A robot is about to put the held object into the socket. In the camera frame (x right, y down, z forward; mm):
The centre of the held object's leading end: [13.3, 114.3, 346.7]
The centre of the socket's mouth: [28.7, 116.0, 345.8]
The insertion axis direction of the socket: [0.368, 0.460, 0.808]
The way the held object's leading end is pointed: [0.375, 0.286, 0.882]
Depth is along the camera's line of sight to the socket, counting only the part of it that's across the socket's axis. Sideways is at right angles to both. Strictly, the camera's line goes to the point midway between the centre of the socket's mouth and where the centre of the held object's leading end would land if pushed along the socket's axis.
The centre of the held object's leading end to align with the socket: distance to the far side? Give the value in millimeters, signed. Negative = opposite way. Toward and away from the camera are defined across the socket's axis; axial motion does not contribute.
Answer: -13.1
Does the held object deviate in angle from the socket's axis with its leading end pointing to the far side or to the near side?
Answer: far side
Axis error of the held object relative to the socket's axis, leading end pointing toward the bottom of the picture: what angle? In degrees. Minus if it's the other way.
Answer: -10
